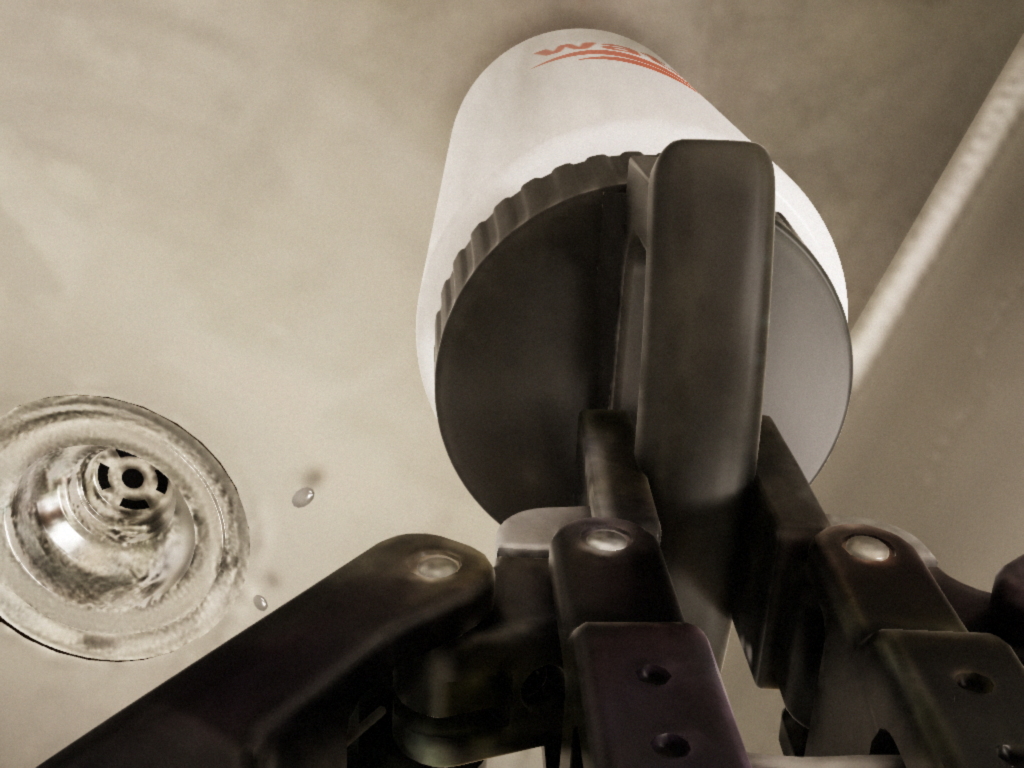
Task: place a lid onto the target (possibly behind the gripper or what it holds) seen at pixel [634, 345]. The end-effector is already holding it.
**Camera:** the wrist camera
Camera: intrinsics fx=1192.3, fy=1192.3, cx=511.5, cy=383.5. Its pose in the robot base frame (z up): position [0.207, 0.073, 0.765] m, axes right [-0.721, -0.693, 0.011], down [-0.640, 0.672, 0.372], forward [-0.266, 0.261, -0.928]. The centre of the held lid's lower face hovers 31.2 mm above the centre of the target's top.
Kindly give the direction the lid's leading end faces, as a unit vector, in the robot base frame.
[0.02, 0.01, -1.00]

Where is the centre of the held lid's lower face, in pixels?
[628, 343]

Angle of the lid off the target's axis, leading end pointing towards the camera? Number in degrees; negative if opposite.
1

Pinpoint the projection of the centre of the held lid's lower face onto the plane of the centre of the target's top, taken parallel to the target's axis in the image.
[612, 291]

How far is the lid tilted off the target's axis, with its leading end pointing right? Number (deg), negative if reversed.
-1

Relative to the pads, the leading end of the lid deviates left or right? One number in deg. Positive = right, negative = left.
-1

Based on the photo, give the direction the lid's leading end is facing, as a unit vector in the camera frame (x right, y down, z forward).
[-0.03, -0.38, 0.93]

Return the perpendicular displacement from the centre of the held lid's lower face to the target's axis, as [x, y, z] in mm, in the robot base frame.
[-11.5, 5.1, 0.0]

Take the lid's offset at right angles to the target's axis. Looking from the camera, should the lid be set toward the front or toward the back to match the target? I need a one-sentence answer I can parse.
It should be set toward the back.

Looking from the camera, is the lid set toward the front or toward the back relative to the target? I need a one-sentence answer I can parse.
It is set toward the front.

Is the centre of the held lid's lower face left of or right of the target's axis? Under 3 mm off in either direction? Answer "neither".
neither

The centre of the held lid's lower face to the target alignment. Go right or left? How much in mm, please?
right, 0.9 mm

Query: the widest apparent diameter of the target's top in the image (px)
417 px

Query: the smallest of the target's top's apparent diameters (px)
387 px

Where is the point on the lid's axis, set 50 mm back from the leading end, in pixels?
[672, 468]

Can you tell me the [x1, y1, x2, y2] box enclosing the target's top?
[425, 136, 840, 525]
